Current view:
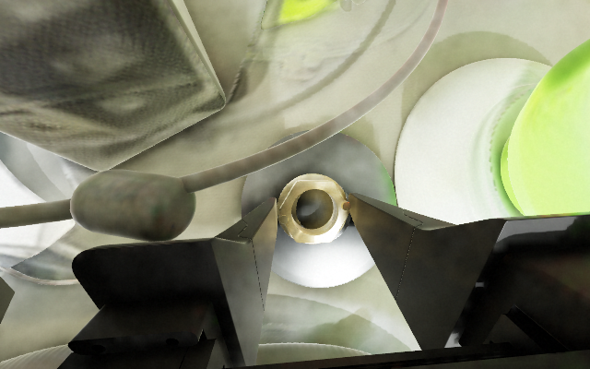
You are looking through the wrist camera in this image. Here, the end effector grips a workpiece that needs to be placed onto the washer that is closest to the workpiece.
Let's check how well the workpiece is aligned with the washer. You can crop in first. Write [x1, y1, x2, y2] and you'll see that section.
[220, 120, 370, 270]
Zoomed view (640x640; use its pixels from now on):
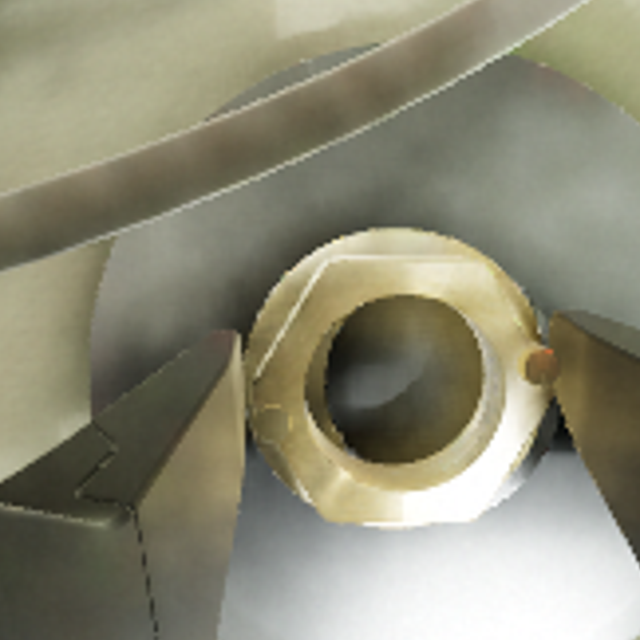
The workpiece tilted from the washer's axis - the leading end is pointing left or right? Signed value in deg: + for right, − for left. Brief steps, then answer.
Leading end at [393, 376]
10 mm back along its center line: [403, 392]
If it were straight, that would be at [403, 379]
The difference has a component of 0.1 px right
At about 7.03 px/mm, that's 0.1 / 7.03 = 0.0 mm
Its rear end leans asin(0.0 / 10) = 0° that way
So: 0
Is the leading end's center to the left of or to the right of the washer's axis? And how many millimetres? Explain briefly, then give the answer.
Leading end at [393, 376], washer at [426, 382]
Gap along the axis ≈ 4.9 mm
Pushed straight on, it lands at [388, 374]
Its miss has a component of 37.4 px left
Scale that way ≈ 6.15 px/mm
Offset = 37.4 / 6.15 = 6.1 mm
So: Left, 6.1 mm
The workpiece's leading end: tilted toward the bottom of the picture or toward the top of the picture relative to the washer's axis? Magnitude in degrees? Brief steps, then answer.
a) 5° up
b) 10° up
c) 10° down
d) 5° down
Leading end at [393, 376]
10 mm back along its center line: [403, 392]
If it were straight, that would be at [403, 379]
The difference has a component of 12.5 px toward the bottom of the picture
At about 7.09 px/mm, that's 12.5 / 7.09 = 1.8 mm
Its rear end leans asin(1.8 / 10) = 10° that way, so its leading end points toward the top of the picture
So: b
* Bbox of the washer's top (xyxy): [286, 245, 563, 524]
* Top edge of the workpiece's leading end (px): [395, 228]
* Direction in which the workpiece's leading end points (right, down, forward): [-0.05, -0.09, 0.99]
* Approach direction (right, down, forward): [-0.05, 0.08, 1.00]
